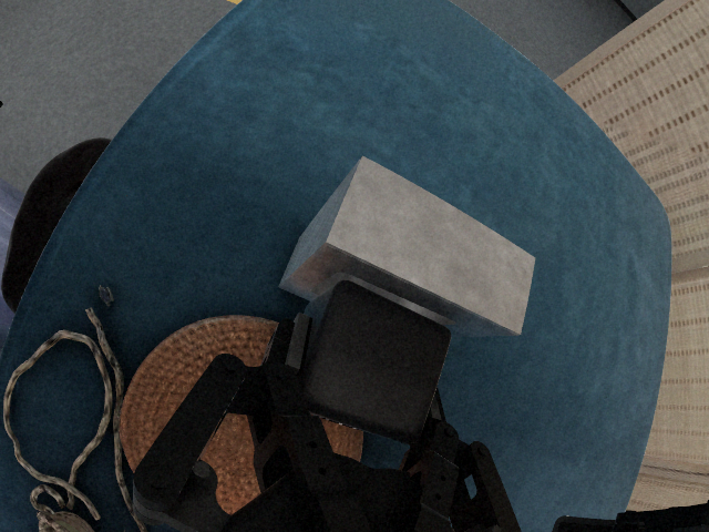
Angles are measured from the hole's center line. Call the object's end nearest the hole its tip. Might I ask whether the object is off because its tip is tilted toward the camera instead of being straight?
No
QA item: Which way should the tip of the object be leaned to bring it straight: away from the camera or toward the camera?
The tip should be leaned 4° toward the camera.
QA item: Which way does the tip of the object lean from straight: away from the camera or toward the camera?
The tip leans 4° away from the camera.
